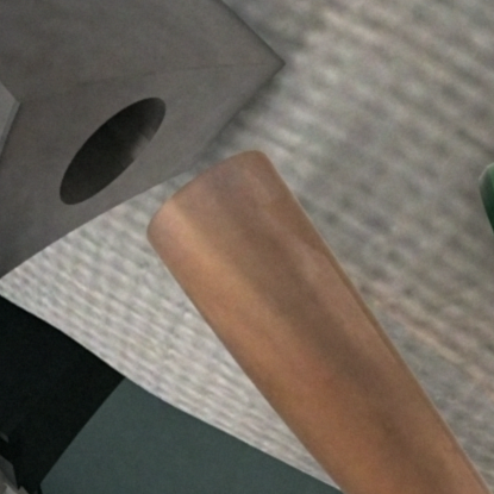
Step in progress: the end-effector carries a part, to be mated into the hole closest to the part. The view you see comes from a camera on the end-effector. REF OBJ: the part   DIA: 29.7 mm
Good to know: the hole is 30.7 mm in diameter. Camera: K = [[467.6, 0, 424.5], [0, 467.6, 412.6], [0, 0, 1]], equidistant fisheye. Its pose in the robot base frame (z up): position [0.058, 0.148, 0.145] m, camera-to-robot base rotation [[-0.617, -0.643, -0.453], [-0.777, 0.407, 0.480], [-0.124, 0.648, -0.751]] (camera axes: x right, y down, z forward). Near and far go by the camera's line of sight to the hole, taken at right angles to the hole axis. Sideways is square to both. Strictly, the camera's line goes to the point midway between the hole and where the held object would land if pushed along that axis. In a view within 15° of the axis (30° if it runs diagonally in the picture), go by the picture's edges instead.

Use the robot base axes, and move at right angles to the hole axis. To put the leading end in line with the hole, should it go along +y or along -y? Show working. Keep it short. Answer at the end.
Move toward the bottom of the picture ≈ 7.8 mm, along [0.00, 0.81, 0.58]
Move to the far side ≈ 4.9 mm, along [0.00, 0.58, -0.81]
y: 7.8 × 0.81 + 4.9 × 0.58 = 9.2 mm
Final answer: +y
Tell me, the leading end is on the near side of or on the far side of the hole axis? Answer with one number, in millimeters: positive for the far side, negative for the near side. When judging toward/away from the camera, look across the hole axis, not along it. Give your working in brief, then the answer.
Leading end at (202,190), hole at (113,151)
Gap along the axis ≈ 23.1 mm
Pushed straight in, it lands at (134,119)
Its miss has a component of 8.1 px to the near side
Scale that way ≈ 1.66 px/mm
Offset = 8.1 / 1.66 = 4.9 mm
Final answer: -4.9
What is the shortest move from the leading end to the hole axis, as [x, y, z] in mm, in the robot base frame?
[0.0, 9.2, 0.6]
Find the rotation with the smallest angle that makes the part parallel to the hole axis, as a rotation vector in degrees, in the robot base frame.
[0, -6, 6]
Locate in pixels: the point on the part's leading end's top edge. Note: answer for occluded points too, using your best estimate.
(262,150)
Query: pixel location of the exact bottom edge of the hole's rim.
(65,204)
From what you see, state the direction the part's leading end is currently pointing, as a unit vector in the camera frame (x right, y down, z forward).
[-0.51, -0.75, -0.42]
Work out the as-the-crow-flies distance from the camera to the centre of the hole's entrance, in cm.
11.3 cm
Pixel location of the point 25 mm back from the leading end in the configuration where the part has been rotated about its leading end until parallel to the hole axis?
(282,273)
